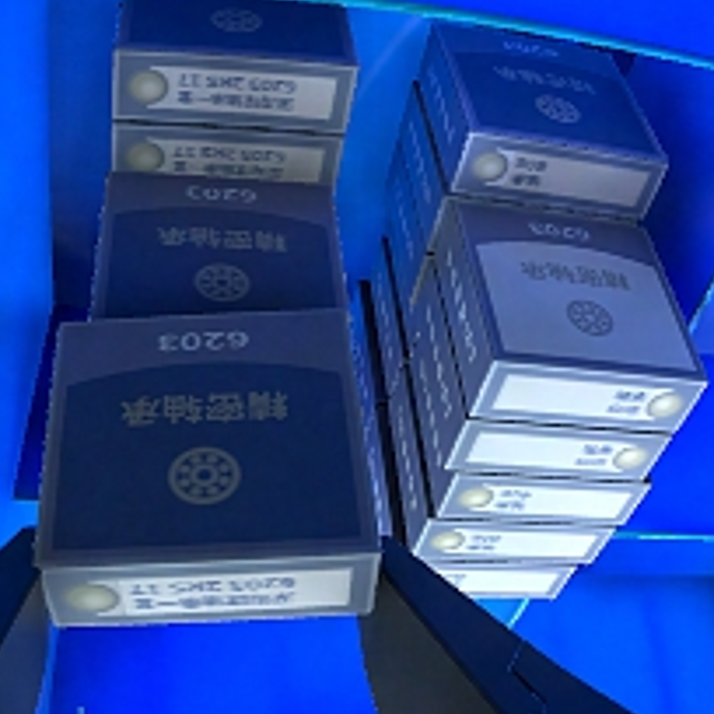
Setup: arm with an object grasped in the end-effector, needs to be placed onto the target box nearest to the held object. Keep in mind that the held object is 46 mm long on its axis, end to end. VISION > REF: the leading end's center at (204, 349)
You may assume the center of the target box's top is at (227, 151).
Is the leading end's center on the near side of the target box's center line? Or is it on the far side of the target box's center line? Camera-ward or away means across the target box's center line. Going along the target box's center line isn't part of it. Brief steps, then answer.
Leading end at (204, 349), target box at (227, 151)
Gap along the axis ≈ 51.5 mm
Pushed straight on, it lands at (205, 160)
Its miss has a component of 8.3 px to the far side
Scale that way ≈ 4.12 px/mm
Offset = 8.3 / 4.12 = 2.0 mm
Answer: far side
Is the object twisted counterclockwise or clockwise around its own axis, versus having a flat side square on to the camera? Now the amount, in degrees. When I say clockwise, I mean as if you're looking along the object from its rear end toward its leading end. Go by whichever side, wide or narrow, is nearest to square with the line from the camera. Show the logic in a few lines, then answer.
Across its leading end, its midline runs from (65, 356) to (345, 343)
Square to the camera, that would run from (64, 352) to (344, 347)
So it's rolled about 3° counterclockwise
Answer: 3 deg counterclockwise
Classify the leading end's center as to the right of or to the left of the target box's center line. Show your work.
Leading end at (204, 349), target box at (227, 151)
Gap along the axis ≈ 51.5 mm
Pushed straight on, it lands at (205, 160)
Its miss has a component of 22.2 px left
Scale that way ≈ 5.14 px/mm
Offset = 22.2 / 5.14 = 4.3 mm
Answer: left
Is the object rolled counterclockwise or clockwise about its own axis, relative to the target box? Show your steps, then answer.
Across its leading end, its midline runs from (65, 356) to (345, 343)
Matched to the target box, that would run from (64, 342) to (343, 356)
So it's rolled about 8° counterclockwise
Answer: counterclockwise
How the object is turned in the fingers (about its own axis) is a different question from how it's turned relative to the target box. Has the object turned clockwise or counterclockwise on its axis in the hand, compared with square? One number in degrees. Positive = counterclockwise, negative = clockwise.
7
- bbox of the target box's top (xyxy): [110, 123, 345, 185]
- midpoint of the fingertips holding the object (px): (219, 549)
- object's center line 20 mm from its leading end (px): (206, 445)
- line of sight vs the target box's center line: 35 deg
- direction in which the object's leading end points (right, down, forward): [-0.05, -0.79, 0.61]
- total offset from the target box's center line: 4.8 mm
